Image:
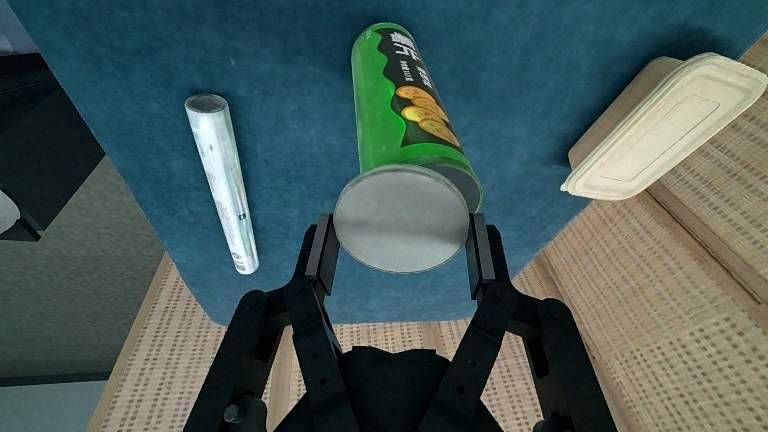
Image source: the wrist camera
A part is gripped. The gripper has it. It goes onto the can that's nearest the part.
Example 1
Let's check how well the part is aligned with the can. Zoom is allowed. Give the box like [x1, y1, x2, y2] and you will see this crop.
[270, 30, 590, 350]
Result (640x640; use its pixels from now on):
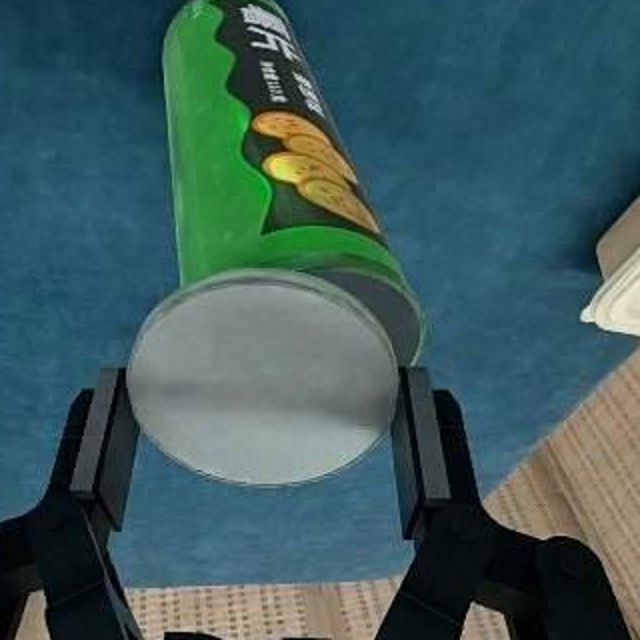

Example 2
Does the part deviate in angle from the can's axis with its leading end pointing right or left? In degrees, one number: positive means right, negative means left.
8

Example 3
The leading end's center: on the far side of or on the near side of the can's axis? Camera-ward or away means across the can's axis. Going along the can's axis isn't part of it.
near side

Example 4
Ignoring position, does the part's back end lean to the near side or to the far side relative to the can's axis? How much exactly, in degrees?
near side, 12 deg

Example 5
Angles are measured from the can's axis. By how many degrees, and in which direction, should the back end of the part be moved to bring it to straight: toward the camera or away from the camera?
12°, away from the camera

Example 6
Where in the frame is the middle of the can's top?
(305, 360)

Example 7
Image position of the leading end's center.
(261, 382)

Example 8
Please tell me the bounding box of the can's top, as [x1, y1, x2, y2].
[185, 265, 424, 430]

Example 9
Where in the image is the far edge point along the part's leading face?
(279, 470)

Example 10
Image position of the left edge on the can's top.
(188, 386)

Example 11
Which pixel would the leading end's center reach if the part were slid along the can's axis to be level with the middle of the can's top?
(256, 356)

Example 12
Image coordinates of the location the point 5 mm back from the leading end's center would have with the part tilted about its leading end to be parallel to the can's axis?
(263, 397)
